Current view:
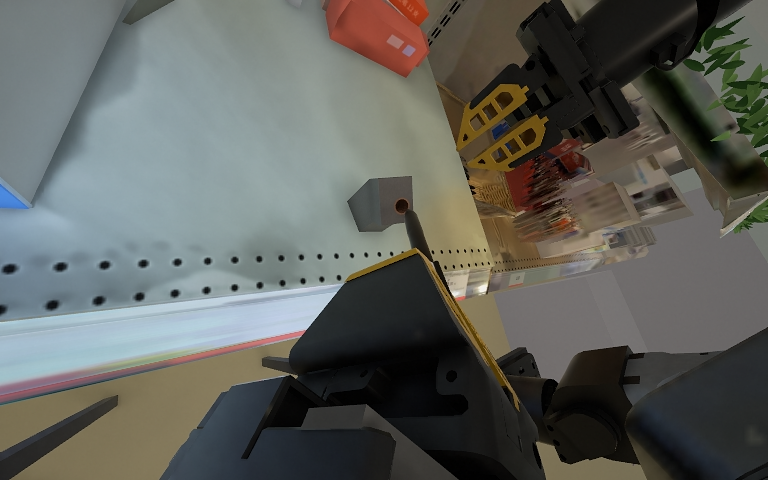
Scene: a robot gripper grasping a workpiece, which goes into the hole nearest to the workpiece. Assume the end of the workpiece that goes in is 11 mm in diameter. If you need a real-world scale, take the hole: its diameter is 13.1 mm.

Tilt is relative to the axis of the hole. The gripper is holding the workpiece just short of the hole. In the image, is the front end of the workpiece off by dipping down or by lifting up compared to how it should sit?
up
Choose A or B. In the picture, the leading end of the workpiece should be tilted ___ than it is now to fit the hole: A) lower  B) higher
A
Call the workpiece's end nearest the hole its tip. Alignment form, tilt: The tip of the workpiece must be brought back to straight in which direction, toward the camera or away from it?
The tip must be brought back 14° toward the camera.
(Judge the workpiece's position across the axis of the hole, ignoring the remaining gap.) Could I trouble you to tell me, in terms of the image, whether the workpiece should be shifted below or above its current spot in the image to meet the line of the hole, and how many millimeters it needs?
Above, 2 mm
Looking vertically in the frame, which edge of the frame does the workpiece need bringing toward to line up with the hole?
The top edge
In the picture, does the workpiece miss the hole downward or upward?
It misses downward in the picture.
